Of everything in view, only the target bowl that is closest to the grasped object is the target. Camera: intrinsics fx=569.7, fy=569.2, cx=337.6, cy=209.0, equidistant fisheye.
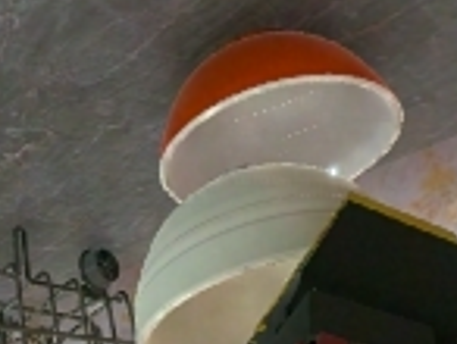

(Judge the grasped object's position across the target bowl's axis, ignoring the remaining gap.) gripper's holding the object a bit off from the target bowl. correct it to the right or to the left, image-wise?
to the right
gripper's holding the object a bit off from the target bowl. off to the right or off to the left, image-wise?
to the left
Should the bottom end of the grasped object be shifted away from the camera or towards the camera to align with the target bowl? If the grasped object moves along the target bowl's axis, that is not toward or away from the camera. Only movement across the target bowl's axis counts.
Away
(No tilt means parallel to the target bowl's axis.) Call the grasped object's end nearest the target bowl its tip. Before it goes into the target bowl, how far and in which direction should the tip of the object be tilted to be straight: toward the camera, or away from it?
11° toward the camera
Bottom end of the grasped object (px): (252, 200)
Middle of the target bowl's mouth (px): (285, 156)
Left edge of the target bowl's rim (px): (171, 189)
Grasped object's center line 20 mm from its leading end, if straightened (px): (263, 242)
